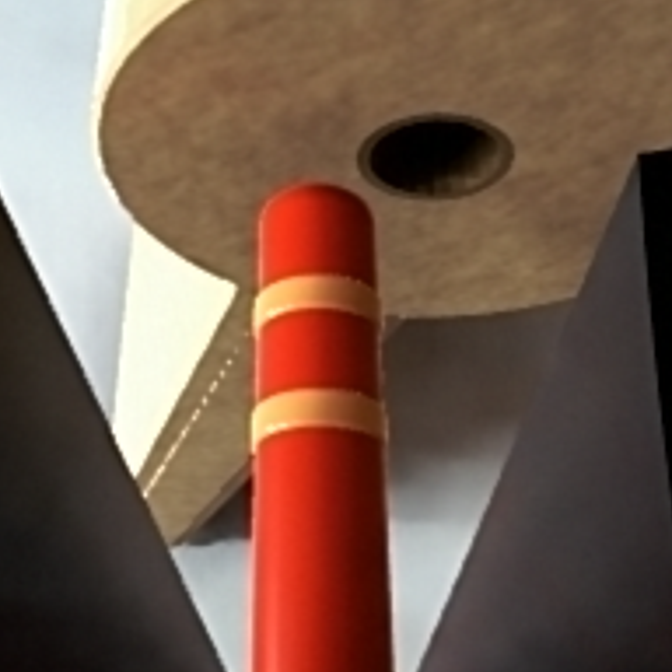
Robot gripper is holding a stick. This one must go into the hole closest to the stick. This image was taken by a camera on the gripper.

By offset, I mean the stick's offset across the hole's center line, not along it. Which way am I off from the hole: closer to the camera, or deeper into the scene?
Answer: Closer to the camera.
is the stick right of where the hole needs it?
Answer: no
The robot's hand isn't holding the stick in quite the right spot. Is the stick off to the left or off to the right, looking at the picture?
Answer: It's off to the left.
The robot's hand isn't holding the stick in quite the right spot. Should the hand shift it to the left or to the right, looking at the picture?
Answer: It should shift it to the right.
